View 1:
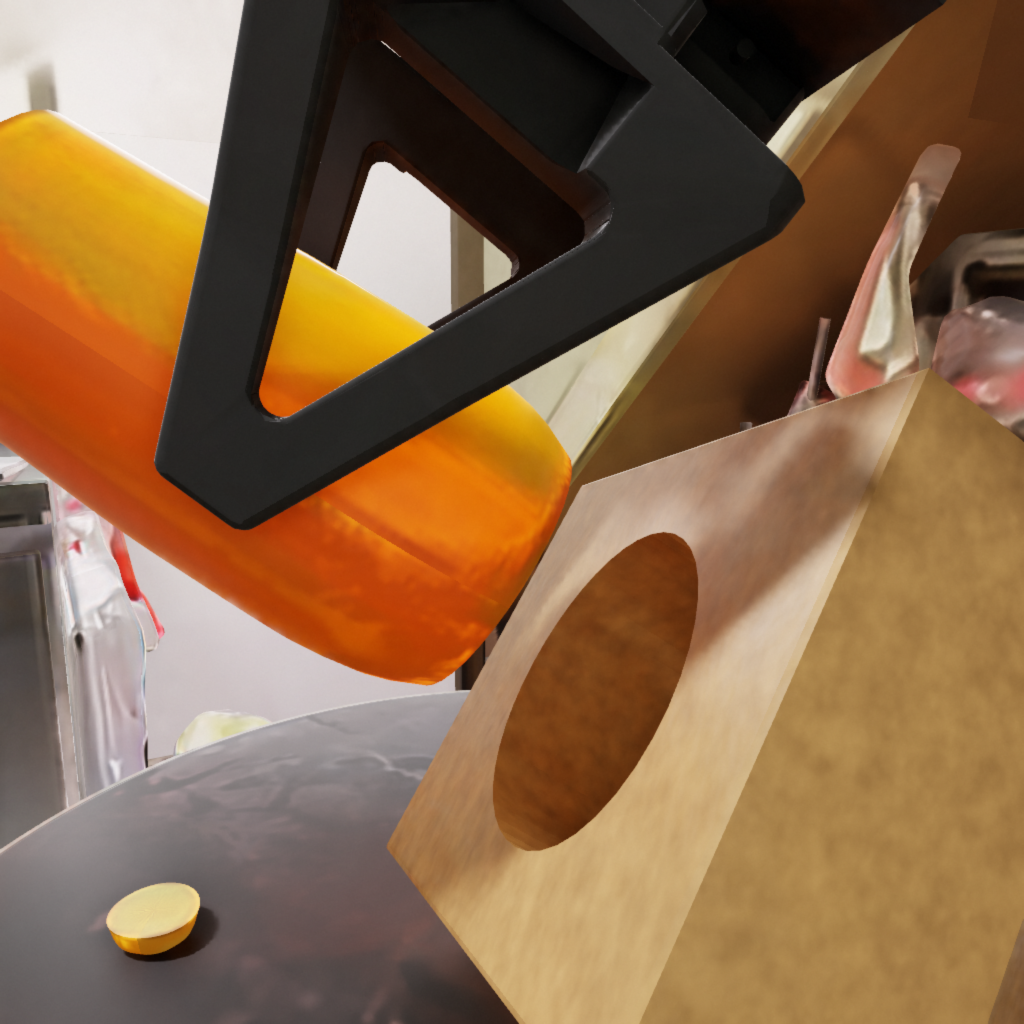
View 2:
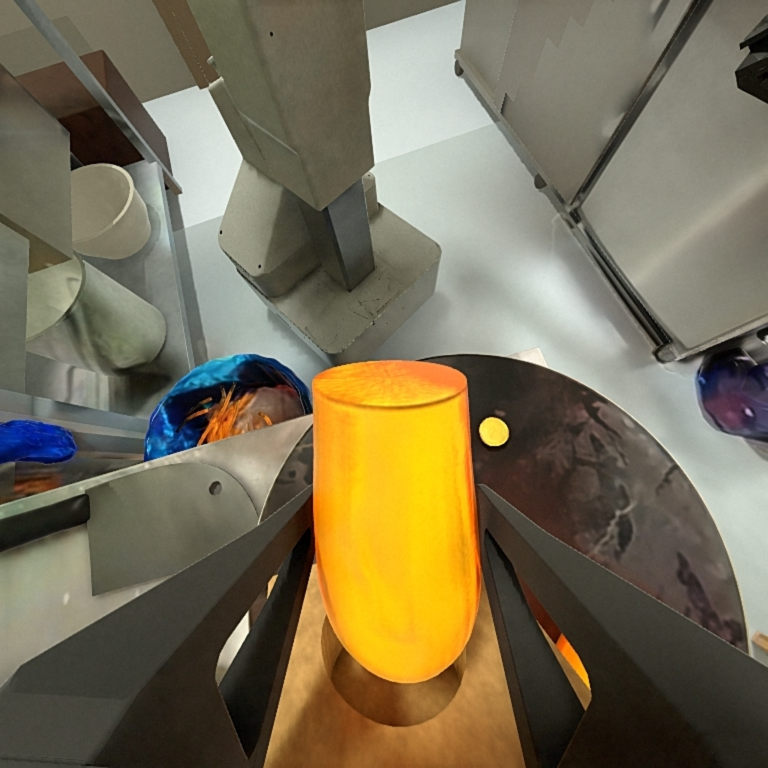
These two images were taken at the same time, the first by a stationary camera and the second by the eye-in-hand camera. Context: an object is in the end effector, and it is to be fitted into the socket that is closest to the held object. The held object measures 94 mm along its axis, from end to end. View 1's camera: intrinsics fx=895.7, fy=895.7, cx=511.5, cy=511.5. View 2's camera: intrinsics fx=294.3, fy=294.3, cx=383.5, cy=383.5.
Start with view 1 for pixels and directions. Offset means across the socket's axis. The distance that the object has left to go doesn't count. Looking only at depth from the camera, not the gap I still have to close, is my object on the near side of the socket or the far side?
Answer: It's on the far side.
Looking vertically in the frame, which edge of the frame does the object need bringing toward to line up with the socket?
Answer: The bottom edge
